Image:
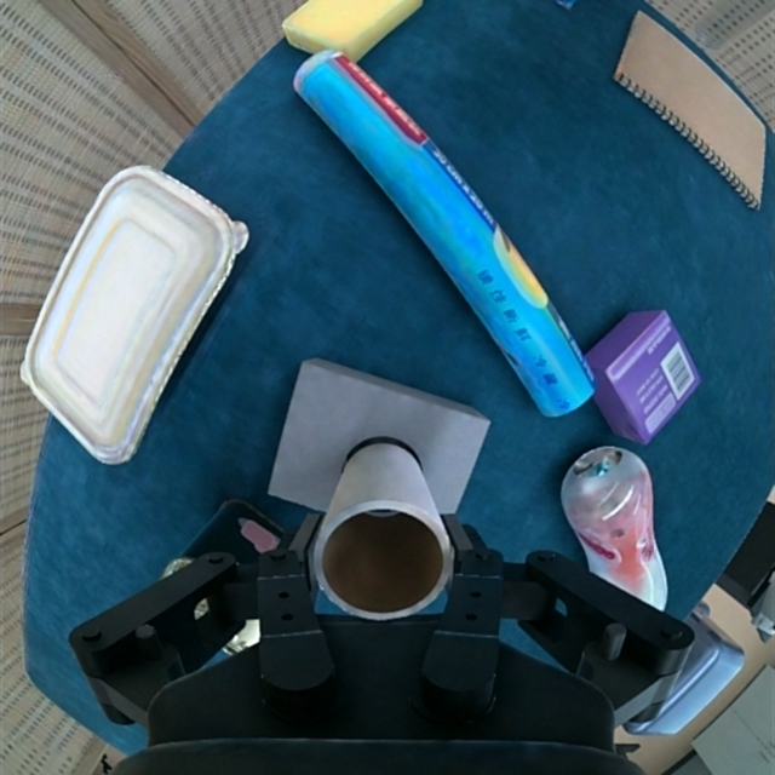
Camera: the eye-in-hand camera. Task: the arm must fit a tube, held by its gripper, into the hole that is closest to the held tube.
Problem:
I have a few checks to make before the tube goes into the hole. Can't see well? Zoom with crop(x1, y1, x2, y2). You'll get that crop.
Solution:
crop(230, 380, 540, 690)
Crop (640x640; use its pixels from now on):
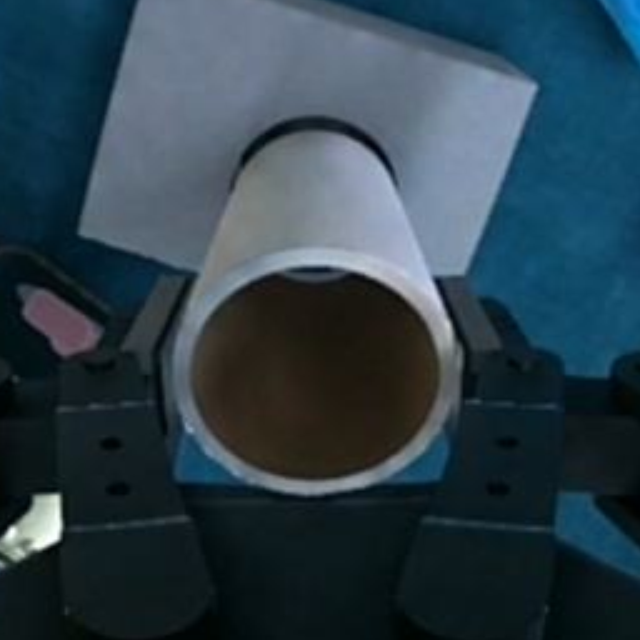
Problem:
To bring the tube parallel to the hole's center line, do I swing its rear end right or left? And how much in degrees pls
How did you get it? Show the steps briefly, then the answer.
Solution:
Leading end at (314, 213)
50 mm back along its center line: (314, 278)
If it were straight, that would be at (314, 297)
The difference has a component of 0.1 px left
At about 4.68 px/mm, that's 0.1 / 4.68 = 0.0 mm
Its rear end leans asin(0.0 / 50) = 0° that way
Answer: 0 degrees
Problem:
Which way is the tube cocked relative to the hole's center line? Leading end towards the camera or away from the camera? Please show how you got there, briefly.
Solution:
If it were straight, the tube would be seen about 21° from end-on
It's seen about 16° from end-on
Its rear end leans 21 - 16 = 5° towards the camera, so its leading end points away from the camera
Answer: Away
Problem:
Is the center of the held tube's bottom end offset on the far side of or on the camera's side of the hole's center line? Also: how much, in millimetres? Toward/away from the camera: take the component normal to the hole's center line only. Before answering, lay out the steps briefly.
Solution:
Leading end at (314, 213), hole at (313, 197)
Gap along the axis ≈ 4.7 mm
Pushed straight in, it lands at (314, 207)
Its miss has a component of 10.3 px away from the camera
Scale that way ≈ 3.32 px/mm
Offset = 10.3 / 3.32 = 3.1 mm
Answer: Far side, 3.1 mm
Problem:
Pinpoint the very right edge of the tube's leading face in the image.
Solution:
(398, 212)
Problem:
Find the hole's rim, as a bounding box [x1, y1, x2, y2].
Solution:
[229, 115, 397, 273]
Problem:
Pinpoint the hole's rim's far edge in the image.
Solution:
(313, 273)
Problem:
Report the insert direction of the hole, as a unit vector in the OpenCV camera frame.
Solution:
[-0.01, -0.12, 0.99]
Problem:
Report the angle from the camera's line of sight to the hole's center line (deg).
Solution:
20 degrees
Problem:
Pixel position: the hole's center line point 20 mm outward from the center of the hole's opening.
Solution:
(313, 224)
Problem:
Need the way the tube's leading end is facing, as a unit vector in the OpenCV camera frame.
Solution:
[-0.01, -0.03, 1.00]
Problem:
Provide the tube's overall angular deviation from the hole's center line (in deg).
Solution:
5 degrees
